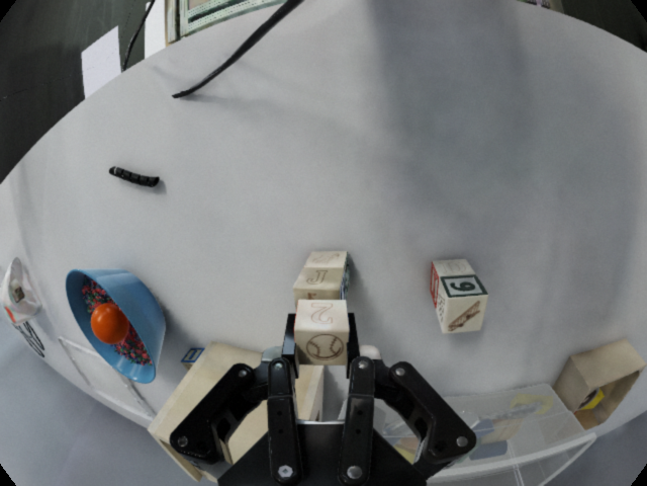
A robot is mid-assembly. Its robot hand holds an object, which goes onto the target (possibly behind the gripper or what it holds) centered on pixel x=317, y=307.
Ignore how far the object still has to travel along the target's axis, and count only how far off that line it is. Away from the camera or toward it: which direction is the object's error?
Away from the camera.

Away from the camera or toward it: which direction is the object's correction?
Toward the camera.

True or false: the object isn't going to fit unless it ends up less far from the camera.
True

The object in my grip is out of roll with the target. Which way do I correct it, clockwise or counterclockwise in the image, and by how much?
Counterclockwise, by 5°.

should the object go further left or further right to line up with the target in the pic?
further left

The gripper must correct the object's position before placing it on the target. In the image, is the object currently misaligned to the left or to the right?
To the right

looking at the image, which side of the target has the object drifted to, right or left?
right

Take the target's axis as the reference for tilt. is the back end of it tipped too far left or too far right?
right

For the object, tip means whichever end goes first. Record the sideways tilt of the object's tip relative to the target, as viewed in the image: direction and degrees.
Left, 10°

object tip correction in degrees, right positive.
10
